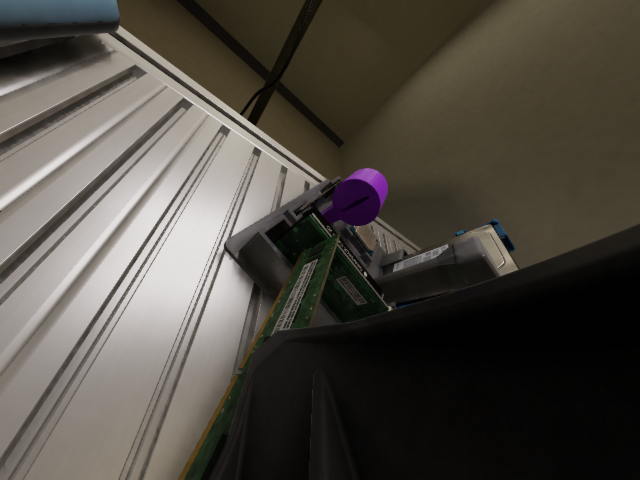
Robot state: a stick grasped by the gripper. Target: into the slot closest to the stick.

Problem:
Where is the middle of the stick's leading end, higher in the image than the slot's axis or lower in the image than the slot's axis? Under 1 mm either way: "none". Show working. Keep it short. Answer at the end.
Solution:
Leading end at x=319, y=244, slot at x=354, y=204
Gap along the axis ≈ 89.5 mm
Pushed straight in, it lands at x=358, y=197
Its miss has a component of 6.8 px up in the image
Scale that way ≈ 0.95 px/mm
Offset = 6.8 / 0.95 = 7.2 mm
Final answer: higher
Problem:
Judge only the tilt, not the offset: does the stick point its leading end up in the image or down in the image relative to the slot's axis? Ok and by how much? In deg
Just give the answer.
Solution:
1° up
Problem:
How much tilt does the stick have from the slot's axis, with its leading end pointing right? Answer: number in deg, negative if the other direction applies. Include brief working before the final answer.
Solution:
Leading end at x=319, y=244
50 mm back along its center line: x=289, y=312
If it were straight, that would be at x=270, y=304
The difference has a component of 19.5 px right
At about 2.13 px/mm, that's 19.5 / 2.13 = 9.2 mm
Its back end leans asin(9.2 / 50) = 11° that way, so its leading end points left
Final answer: -11
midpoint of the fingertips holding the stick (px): x=272, y=345
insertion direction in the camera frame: [0.43, -0.50, 0.76]
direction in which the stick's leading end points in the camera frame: [0.25, -0.55, 0.79]
